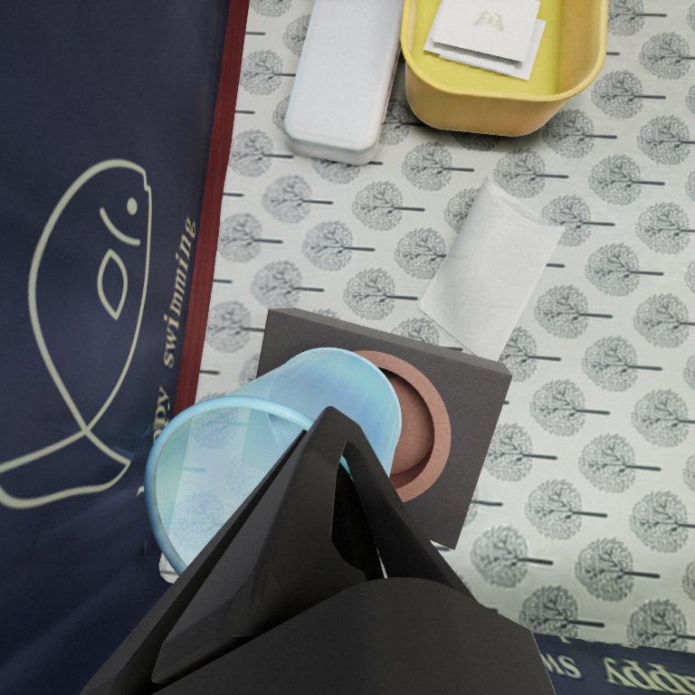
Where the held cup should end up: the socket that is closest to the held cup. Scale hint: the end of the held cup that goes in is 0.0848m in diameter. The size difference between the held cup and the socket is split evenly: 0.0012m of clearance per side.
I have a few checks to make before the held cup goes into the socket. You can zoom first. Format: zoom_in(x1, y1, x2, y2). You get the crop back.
zoom_in(200, 240, 510, 550)
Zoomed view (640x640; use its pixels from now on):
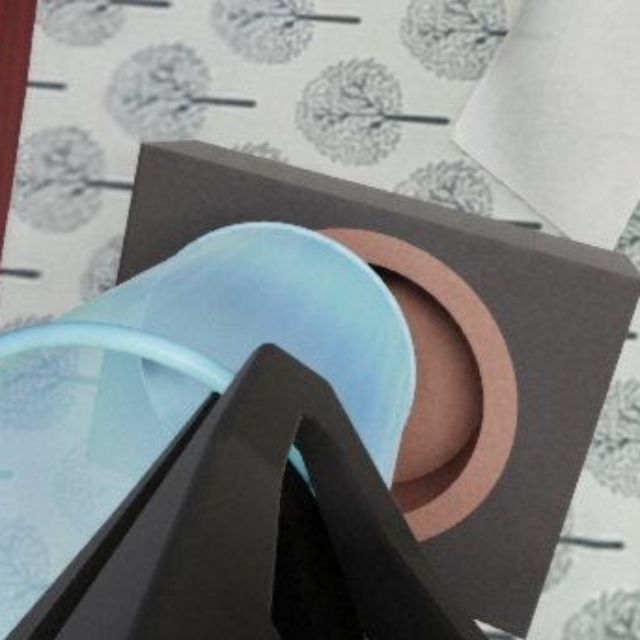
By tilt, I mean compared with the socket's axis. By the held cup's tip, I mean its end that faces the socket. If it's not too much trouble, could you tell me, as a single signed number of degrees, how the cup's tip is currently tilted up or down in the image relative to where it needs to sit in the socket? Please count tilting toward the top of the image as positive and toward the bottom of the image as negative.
+4°
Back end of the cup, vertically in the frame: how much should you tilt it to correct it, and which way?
4°, up
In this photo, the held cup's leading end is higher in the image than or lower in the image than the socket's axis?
higher
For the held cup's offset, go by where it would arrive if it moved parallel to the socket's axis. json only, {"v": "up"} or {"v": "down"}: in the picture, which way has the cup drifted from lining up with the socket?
{"v": "up"}
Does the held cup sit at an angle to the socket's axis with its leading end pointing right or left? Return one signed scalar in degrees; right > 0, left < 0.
-3
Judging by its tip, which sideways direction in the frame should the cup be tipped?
Right
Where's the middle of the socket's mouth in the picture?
(345, 392)
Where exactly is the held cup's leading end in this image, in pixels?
(271, 361)
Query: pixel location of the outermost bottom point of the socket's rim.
(344, 518)
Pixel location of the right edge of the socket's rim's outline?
(483, 407)
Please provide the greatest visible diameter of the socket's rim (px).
274 px
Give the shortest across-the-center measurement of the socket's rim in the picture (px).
246 px
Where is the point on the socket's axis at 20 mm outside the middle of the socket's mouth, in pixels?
(328, 415)
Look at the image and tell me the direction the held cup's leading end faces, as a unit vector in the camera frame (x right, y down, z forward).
[0.24, -0.20, 0.95]
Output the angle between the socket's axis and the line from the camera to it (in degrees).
25°
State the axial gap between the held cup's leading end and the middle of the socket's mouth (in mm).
24.1 mm
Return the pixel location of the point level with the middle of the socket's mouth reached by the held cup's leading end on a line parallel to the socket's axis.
(297, 338)
